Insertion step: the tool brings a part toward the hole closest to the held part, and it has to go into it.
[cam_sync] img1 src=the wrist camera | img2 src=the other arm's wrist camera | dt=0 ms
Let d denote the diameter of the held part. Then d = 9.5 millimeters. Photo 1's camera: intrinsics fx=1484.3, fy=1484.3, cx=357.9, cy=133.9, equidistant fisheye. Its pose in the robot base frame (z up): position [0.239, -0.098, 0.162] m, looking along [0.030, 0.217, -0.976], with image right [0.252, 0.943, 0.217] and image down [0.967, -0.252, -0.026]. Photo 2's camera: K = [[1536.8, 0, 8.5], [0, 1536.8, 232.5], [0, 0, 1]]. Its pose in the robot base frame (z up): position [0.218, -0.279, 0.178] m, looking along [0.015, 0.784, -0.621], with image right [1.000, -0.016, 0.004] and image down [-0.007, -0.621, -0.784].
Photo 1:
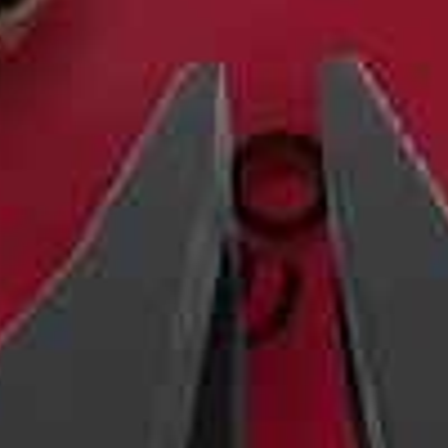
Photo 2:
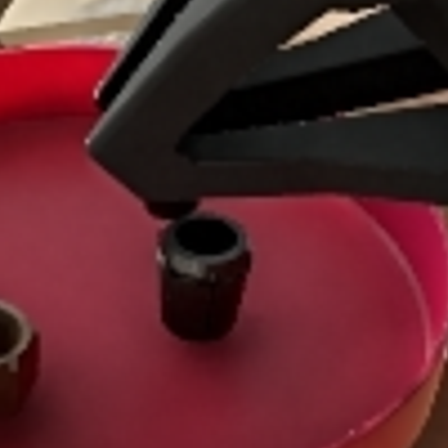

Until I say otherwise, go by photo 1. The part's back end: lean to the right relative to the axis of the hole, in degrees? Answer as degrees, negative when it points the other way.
-12
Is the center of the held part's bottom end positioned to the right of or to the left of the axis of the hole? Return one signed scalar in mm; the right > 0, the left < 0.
5.3
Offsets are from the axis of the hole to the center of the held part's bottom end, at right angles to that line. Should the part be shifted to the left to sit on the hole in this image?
Yes
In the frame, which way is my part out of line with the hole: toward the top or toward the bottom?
top
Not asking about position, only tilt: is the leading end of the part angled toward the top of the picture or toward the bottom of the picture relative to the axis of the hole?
Down
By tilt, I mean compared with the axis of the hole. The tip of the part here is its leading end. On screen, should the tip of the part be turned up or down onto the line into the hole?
up
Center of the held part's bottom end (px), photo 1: x=288, y=213
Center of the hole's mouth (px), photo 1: x=230, y=280
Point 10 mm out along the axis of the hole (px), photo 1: x=245, y=288
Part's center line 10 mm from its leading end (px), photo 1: x=282, y=193
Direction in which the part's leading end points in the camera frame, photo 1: [0.00, 0.23, 0.97]
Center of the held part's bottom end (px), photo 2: x=173, y=200
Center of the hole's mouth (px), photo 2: x=206, y=236
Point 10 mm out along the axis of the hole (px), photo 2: x=211, y=187
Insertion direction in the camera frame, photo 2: [0.00, 0.78, 0.62]
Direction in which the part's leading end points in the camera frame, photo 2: [0.24, 0.65, 0.72]
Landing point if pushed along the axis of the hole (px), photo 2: x=172, y=211
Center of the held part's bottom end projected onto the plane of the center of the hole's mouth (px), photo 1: x=283, y=213
